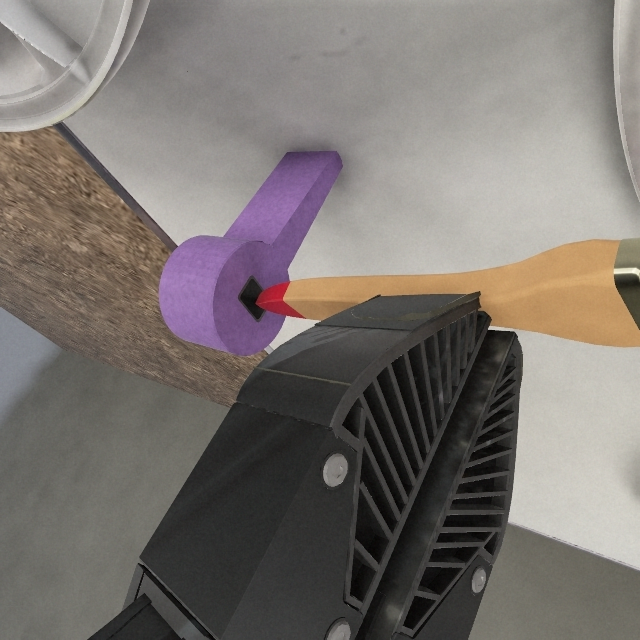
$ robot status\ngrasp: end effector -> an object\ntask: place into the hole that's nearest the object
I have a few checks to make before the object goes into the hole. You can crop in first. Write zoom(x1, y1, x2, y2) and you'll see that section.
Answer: zoom(210, 230, 370, 390)
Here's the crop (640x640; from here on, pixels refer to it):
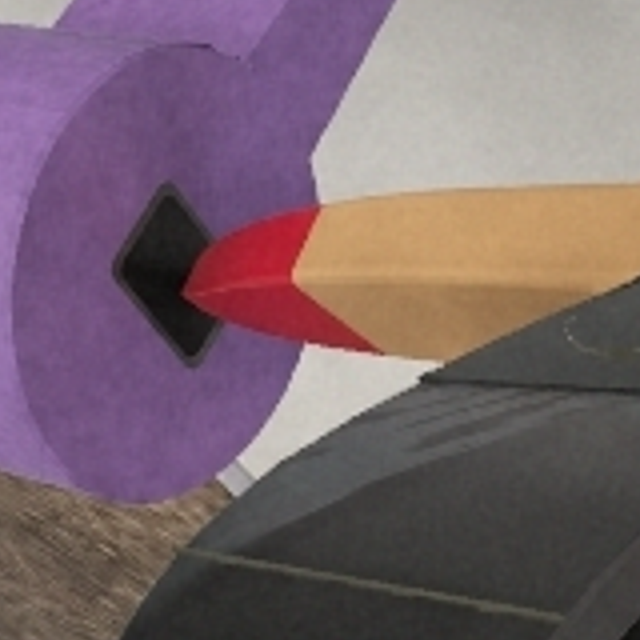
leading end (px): (203, 283)
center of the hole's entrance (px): (180, 277)
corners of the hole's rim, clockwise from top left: (168, 188), (239, 283), (192, 363), (116, 271)
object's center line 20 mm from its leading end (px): (362, 281)
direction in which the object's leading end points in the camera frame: [-0.66, -0.02, 0.75]
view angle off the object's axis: 34°
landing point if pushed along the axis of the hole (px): (180, 278)
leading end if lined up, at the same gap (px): (204, 282)
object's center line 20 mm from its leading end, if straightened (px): (408, 322)
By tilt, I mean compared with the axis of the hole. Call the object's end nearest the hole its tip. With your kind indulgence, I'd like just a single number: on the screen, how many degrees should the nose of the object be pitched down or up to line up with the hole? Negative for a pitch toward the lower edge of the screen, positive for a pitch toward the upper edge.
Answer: +6°
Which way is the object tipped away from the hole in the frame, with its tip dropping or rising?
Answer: dropping
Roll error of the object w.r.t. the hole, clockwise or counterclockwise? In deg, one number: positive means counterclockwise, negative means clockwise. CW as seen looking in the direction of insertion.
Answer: 6
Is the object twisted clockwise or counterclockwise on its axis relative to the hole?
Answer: counterclockwise
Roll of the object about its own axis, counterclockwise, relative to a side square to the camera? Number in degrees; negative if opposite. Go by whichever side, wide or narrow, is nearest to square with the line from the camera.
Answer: -32
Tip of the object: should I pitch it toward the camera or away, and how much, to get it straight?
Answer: Toward, 16°
